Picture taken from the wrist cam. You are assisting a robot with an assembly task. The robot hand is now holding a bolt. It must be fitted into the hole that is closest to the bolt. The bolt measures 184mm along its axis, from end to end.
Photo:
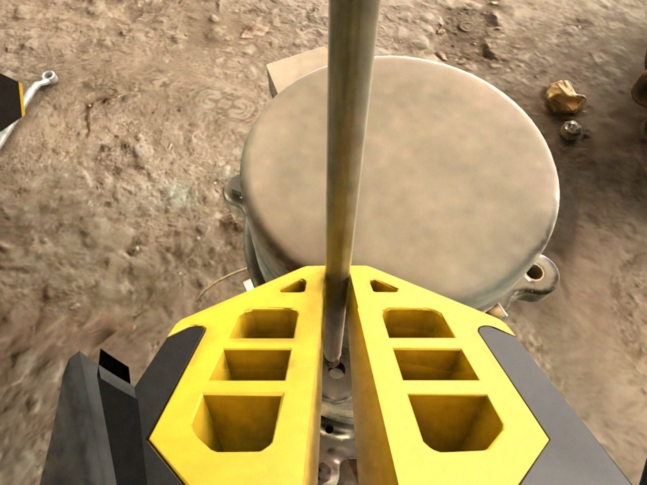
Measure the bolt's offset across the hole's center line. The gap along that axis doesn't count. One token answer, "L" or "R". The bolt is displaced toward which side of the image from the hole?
L

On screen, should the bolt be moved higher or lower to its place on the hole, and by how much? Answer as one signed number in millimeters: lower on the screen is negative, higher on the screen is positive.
-2.4 mm

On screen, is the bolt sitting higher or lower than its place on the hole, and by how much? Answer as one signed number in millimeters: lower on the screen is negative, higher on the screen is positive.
+2.4 mm

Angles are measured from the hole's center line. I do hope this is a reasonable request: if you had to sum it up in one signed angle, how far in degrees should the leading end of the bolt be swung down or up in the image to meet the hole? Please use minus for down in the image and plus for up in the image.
+3°
